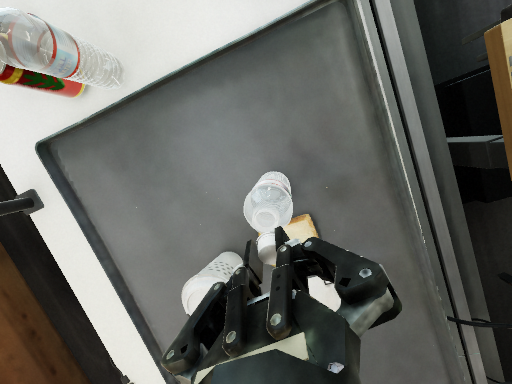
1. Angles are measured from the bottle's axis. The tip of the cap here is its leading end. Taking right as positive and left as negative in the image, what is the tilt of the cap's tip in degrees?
-11°
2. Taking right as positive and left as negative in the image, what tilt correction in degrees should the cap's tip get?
11°
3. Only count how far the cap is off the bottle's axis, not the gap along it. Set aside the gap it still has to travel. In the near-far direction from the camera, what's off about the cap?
It's too far from the camera.
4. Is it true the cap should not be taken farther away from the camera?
Yes
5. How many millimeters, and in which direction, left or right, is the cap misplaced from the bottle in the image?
8.7 mm, right
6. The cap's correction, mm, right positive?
-8.7 mm
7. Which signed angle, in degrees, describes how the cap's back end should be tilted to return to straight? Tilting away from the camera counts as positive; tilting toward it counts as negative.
-16°
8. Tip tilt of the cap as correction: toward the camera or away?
As correction, the tip should be tilted 16° away from the camera.
